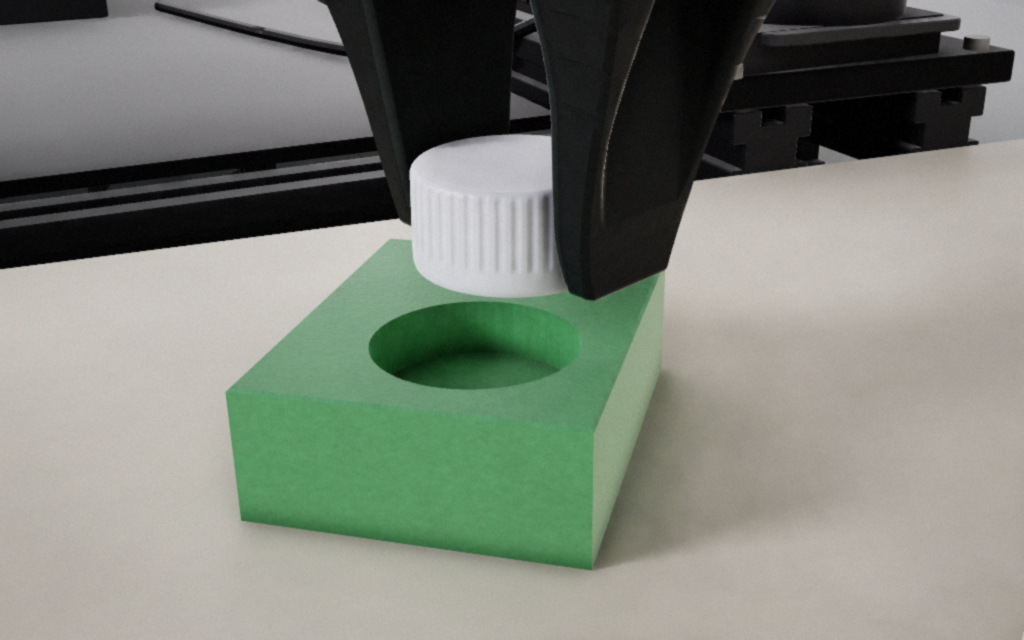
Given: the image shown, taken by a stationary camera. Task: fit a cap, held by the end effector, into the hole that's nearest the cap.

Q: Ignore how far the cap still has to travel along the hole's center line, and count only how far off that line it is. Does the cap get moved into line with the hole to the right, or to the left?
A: left
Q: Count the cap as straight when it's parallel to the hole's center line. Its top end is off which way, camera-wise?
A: Toward the camera.
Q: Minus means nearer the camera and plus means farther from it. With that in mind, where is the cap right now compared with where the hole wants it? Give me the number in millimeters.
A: +8 mm
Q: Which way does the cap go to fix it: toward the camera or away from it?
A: Toward the camera, 8 mm.
